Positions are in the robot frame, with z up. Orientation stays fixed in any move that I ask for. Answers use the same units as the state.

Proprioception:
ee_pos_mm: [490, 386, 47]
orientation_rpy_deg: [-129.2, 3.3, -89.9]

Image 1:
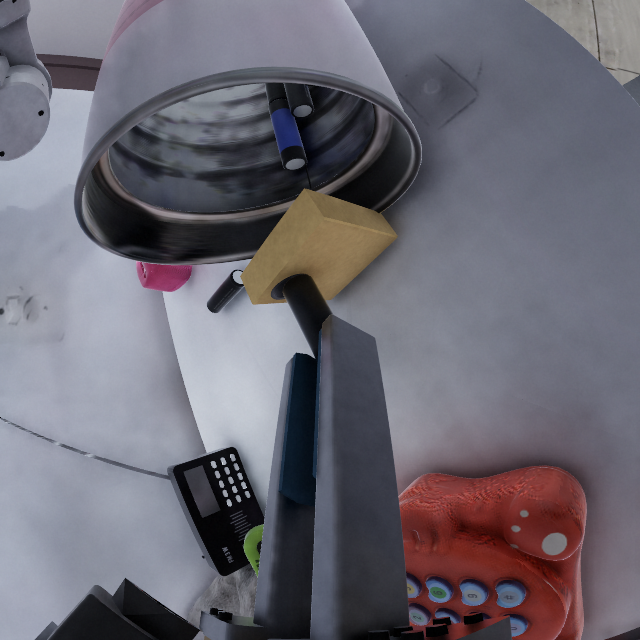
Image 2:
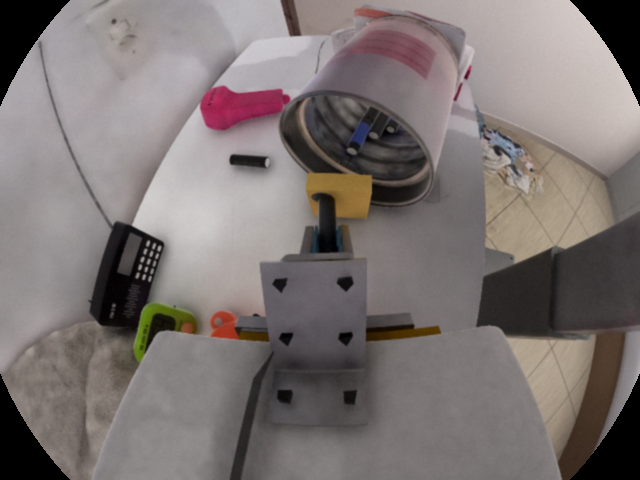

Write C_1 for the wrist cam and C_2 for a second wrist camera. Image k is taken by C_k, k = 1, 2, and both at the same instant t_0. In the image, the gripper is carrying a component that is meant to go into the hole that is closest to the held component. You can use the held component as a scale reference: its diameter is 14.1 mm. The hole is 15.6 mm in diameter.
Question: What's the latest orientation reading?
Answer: [-129.2, 3.3, -89.9]

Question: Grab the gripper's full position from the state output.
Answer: [490, 386, 47]
